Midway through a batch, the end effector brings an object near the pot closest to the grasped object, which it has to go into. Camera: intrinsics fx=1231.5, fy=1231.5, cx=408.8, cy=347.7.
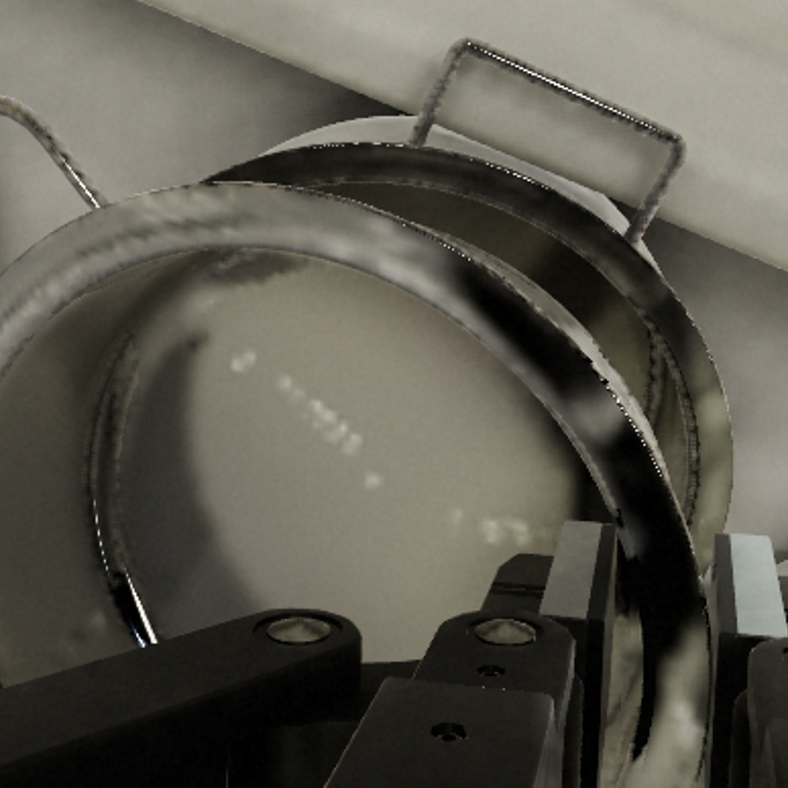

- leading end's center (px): (364,523)
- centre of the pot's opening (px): (384,469)
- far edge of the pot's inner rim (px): (320,688)
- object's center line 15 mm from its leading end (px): (320,566)
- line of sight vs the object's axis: 32 degrees
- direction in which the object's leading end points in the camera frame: [0.35, -0.24, 0.91]
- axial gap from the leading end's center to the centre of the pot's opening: 15.6 mm
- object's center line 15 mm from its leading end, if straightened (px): (344,591)
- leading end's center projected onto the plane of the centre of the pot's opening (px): (382,462)
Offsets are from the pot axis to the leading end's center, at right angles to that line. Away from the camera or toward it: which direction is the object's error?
Toward the camera.
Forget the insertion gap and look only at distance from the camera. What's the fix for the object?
Move it away from the camera.
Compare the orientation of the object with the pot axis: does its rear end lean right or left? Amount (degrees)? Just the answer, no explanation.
left, 15 degrees
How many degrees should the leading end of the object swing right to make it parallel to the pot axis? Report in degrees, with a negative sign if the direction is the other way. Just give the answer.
-15
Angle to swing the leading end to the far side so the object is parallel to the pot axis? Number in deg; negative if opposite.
-8
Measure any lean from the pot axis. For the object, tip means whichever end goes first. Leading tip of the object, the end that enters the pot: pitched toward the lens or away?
Away
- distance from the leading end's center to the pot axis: 1.2 mm
